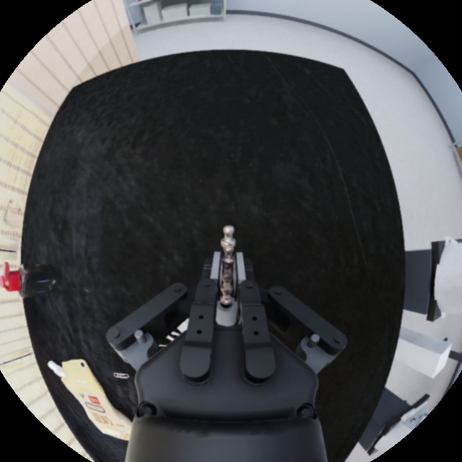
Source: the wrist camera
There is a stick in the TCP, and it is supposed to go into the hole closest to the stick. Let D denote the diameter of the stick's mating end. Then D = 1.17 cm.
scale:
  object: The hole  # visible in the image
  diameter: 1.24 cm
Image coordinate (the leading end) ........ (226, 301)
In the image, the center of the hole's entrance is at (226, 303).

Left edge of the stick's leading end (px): (220, 300)
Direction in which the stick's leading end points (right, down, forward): [-0.04, 0.90, 0.43]
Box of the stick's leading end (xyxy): [220, 297, 232, 305]
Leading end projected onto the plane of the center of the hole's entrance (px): (226, 302)
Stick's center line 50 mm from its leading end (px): (227, 260)
